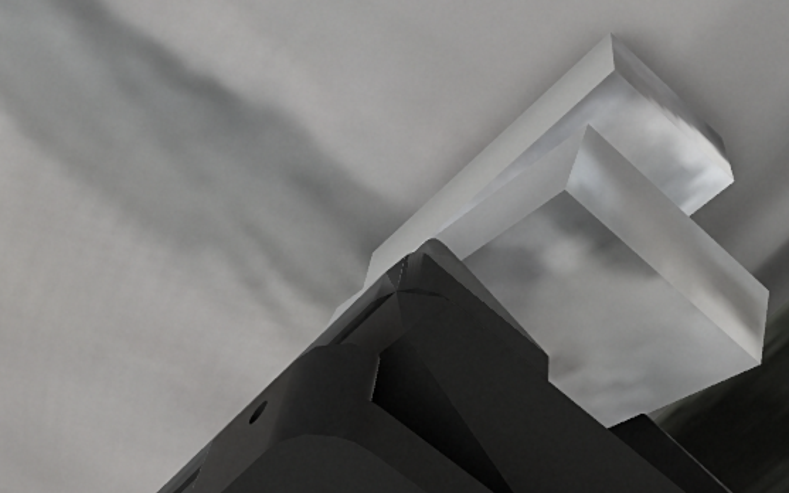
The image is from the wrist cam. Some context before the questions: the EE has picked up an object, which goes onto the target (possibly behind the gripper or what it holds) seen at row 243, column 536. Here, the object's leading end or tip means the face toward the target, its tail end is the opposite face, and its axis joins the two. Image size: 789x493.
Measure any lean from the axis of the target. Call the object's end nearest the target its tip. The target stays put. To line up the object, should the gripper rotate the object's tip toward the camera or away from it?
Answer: Rotate the tip 9° away from the camera.
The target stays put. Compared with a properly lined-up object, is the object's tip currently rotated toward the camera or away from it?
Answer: The tip is rotated 9° toward the camera.
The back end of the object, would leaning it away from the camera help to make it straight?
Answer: No
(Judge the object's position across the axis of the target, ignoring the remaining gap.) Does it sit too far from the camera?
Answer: No.
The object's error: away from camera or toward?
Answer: Toward the camera.
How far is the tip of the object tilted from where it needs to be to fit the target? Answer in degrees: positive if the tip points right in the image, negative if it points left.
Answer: +12°
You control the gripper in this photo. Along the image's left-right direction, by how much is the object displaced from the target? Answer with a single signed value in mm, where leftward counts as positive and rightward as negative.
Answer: +0.6 mm
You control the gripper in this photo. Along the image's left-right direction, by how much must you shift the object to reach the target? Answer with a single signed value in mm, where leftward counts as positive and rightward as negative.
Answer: -0.6 mm
